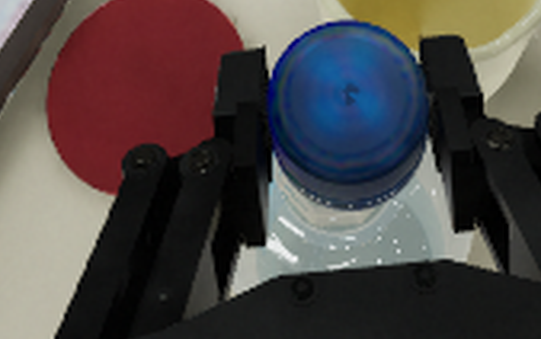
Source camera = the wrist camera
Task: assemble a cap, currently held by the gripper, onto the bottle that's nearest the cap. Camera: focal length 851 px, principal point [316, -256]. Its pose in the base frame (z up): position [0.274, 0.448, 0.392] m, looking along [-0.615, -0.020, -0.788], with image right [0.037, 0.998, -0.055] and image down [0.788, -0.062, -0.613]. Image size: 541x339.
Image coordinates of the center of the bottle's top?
[333, 147]

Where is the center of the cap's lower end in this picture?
[348, 126]

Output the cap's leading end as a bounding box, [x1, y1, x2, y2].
[271, 51, 426, 212]

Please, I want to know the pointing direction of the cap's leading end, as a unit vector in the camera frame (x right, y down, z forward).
[0.04, 0.70, 0.72]

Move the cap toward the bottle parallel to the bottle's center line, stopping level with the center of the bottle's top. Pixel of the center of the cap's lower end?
[349, 134]

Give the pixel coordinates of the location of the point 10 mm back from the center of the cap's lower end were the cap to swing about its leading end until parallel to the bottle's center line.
[347, 113]

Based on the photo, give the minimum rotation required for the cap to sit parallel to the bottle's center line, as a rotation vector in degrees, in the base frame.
[1, 6, 0]

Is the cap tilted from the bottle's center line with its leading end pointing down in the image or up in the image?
Down

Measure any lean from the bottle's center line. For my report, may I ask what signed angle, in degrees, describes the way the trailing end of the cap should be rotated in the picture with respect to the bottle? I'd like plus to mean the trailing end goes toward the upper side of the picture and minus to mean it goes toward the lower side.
-6.2°

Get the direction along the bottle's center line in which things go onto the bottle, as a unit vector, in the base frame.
[0.00, 0.00, -1.00]

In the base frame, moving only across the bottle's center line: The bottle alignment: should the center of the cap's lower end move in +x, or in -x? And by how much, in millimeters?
+x, 2.4 mm

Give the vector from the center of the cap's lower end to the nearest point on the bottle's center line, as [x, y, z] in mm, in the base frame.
[2.4, -3.4, 0.0]

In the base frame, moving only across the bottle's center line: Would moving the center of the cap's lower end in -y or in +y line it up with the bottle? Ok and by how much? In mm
-y, 3.4 mm

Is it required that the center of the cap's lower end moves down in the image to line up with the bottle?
Yes
